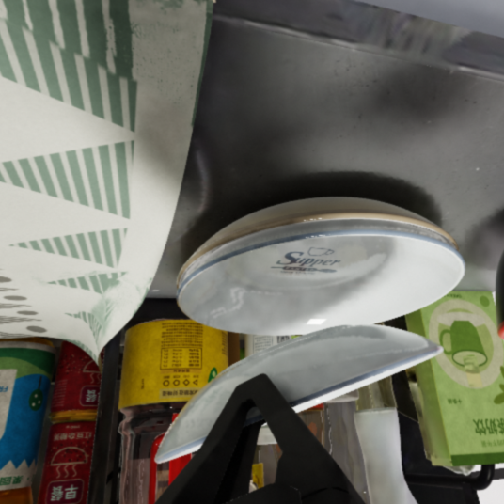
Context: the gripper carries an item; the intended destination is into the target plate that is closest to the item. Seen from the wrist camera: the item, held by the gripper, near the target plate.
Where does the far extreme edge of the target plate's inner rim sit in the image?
[318, 332]
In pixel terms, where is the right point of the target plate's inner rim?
[453, 285]
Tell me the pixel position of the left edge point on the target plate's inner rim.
[187, 312]
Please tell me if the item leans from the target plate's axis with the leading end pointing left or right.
left
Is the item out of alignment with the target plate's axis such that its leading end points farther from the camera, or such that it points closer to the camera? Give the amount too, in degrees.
closer, 4°
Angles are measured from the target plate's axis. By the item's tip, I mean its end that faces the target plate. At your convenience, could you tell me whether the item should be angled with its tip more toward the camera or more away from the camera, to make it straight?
Away
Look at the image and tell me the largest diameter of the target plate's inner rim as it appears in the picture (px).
280 px
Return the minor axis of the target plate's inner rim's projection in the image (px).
93 px
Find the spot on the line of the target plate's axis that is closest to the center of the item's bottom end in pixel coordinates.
[326, 358]
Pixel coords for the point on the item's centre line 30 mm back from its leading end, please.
[303, 404]
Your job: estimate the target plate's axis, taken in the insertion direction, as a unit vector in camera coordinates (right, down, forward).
[-0.08, -0.89, 0.45]
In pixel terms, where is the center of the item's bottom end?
[285, 354]
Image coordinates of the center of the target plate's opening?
[318, 299]
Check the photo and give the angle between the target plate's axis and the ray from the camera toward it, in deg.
72°
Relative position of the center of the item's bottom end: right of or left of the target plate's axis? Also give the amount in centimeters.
left, 2.5 cm
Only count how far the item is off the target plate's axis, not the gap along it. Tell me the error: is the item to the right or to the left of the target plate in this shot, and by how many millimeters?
To the left, 25 millimeters
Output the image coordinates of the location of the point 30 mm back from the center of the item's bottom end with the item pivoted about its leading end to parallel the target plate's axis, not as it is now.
[290, 407]
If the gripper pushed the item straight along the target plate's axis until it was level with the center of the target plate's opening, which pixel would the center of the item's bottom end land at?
[280, 290]
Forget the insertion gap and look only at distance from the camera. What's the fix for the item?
Move it away from the camera.
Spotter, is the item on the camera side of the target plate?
Yes
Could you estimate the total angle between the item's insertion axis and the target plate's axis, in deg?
15°
